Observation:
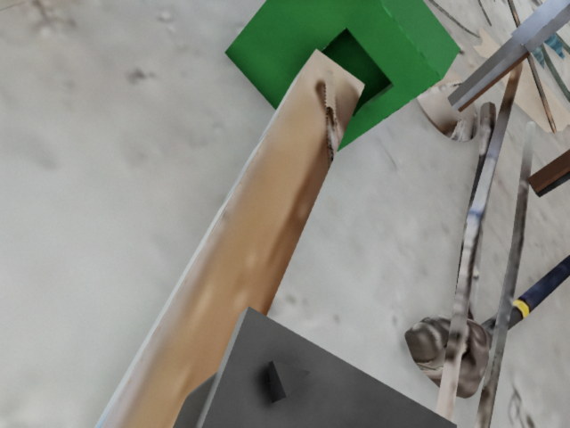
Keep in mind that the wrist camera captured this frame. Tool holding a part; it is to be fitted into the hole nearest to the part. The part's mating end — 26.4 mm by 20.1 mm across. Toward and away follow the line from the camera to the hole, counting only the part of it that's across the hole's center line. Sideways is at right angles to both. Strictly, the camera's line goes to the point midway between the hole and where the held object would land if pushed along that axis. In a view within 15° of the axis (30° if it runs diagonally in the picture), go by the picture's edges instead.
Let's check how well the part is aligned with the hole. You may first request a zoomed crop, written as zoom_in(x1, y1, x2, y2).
zoom_in(180, 50, 440, 310)
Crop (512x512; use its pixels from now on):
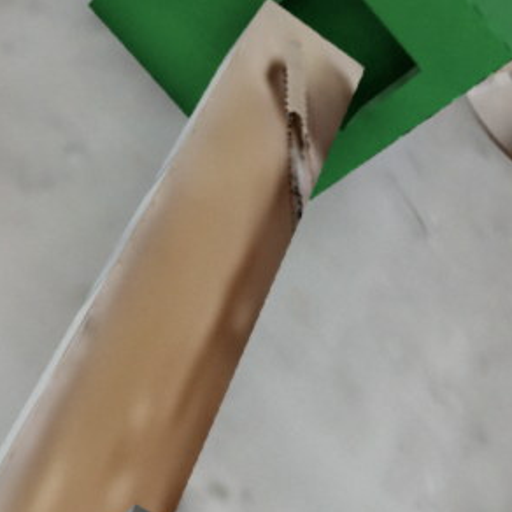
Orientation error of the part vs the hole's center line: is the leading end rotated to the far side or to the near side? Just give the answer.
Near side
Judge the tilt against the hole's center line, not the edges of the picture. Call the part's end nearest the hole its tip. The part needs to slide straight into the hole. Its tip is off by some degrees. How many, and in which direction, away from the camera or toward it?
5 degrees, toward the camera.
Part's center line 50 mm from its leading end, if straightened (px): (188, 168)
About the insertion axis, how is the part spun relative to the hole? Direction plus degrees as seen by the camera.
CCW 8°
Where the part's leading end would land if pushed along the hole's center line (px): (305, 48)
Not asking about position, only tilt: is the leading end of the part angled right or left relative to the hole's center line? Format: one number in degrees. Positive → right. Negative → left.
-10
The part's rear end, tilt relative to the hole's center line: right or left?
Right
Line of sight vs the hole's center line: 32 degrees
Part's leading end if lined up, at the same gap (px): (323, 60)
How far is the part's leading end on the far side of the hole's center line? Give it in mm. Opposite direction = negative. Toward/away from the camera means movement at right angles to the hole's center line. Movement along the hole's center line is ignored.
5.4
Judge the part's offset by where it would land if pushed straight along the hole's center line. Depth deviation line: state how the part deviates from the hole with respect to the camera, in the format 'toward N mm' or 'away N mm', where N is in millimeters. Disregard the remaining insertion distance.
away 5.4 mm
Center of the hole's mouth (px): (334, 48)
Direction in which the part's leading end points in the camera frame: [0.38, -0.73, 0.56]
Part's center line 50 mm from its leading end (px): (211, 208)
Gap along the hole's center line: 6.7 mm
